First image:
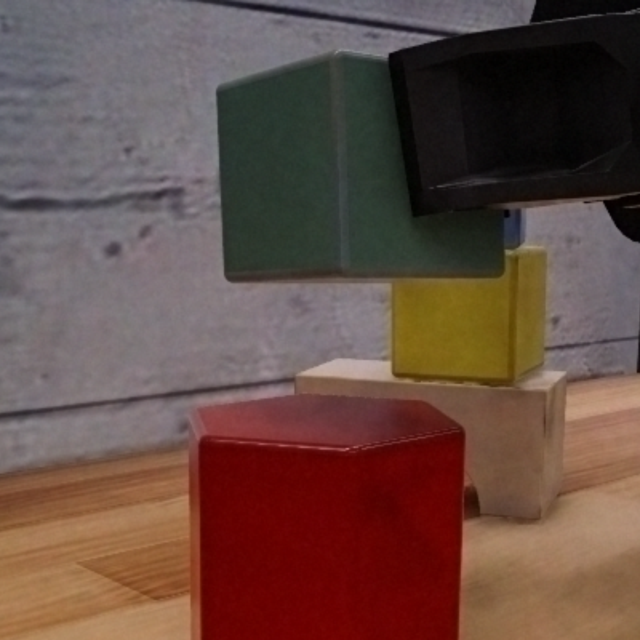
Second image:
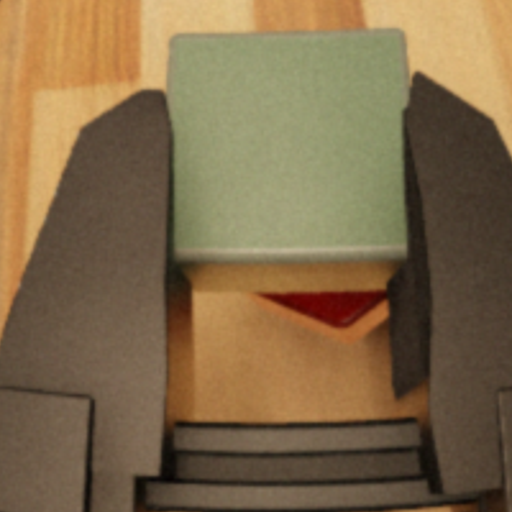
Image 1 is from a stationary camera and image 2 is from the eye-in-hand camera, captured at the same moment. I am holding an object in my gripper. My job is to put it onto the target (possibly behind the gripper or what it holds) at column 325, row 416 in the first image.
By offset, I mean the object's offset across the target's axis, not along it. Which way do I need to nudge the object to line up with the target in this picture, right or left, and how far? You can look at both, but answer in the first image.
Left, 5.4 mm

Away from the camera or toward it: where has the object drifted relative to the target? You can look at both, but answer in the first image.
Toward it

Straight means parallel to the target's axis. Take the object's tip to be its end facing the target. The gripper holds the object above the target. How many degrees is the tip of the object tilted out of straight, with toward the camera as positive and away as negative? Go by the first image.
+6°
